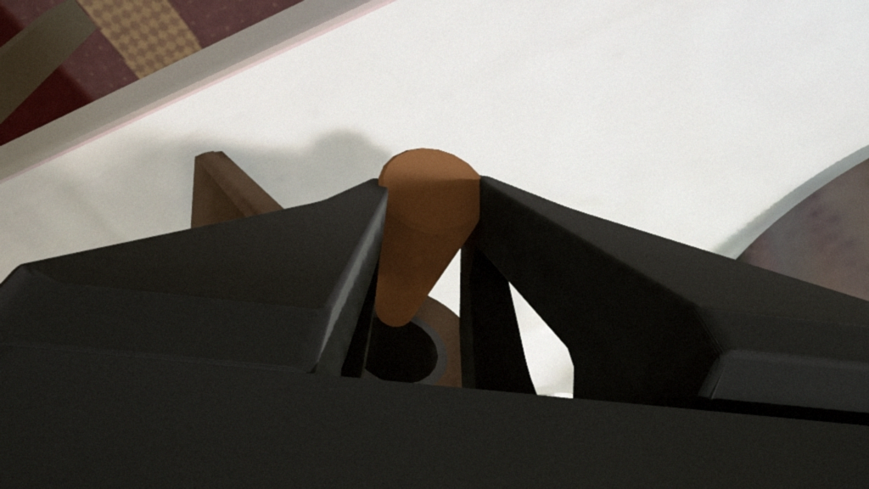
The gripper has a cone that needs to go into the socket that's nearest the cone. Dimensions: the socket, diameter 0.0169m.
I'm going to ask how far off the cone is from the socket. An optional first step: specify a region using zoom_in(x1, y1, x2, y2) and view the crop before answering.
zoom_in(170, 50, 580, 460)
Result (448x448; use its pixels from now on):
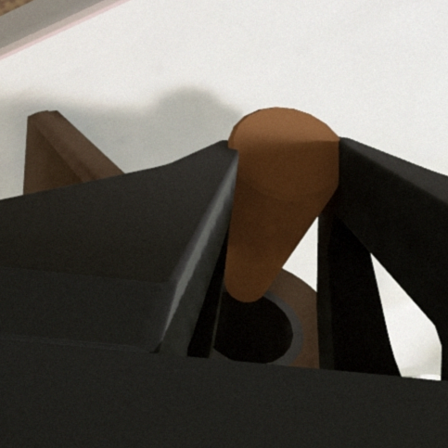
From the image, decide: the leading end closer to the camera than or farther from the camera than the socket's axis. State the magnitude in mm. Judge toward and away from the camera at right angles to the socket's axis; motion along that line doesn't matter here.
Farther, 7.9 mm
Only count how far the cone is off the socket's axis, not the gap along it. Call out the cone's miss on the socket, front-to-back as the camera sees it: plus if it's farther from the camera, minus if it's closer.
+7.9 mm
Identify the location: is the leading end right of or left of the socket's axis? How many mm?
Left, 2.7 mm
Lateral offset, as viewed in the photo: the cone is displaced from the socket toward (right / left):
Left
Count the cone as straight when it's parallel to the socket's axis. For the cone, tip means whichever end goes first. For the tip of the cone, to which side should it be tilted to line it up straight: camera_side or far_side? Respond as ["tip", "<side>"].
["tip", "camera_side"]
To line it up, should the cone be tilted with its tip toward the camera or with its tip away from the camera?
Tilt it 16° with its tip toward the camera.
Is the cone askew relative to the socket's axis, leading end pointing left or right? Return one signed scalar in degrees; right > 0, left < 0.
0
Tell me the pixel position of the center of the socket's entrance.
(247, 325)
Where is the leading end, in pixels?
(244, 286)
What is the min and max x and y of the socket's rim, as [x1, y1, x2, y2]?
[200, 290, 292, 364]
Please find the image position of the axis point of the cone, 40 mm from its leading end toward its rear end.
(289, 149)
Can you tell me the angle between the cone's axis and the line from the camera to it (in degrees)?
30 deg
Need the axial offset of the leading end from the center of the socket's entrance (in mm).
1.3 mm
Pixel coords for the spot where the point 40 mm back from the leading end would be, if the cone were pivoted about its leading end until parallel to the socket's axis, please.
(306, 105)
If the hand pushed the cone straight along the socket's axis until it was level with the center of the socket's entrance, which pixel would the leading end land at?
(243, 291)
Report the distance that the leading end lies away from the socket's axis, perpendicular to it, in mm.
8.4 mm
